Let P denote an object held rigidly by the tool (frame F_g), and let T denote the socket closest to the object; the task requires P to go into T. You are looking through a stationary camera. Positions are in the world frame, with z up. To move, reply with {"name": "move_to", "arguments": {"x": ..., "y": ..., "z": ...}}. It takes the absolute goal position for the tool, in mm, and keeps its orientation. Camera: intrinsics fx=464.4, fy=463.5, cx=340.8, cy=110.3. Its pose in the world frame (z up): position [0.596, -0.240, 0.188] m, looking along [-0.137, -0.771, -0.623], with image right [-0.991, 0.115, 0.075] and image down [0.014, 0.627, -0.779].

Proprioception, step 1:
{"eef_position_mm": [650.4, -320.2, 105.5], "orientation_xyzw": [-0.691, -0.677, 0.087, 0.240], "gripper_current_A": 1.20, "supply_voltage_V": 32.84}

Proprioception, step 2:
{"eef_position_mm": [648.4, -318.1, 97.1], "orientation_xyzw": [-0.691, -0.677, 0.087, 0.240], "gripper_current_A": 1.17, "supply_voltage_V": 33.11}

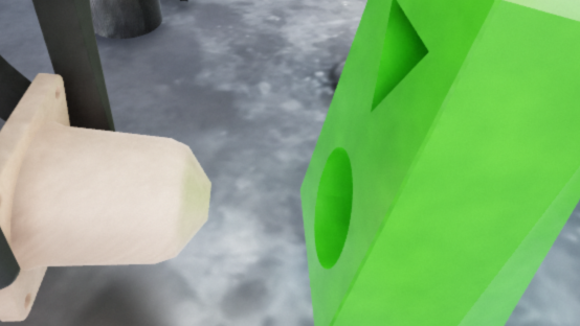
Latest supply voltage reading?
33.11 V

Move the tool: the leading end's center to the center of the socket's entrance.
{"name": "move_to", "arguments": {"x": 616.7, "y": -319.0, "z": 92.1}}

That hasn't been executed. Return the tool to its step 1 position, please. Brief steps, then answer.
Now at [648.4, -318.1, 97.1]
Move by [2.0, -2.1, 8.4]
x: 648.4 + 2.0 = 650.4
y: -318.1 - 2.1 = -320.2
z: 97.1 + 8.4 = 105.5
Answer: {"name": "move_to", "arguments": {"x": 650.4, "y": -320.2, "z": 105.5}}

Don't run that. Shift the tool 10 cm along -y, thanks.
{"name": "move_to", "arguments": {"x": 648.4, "y": -418.1, "z": 97.1}}
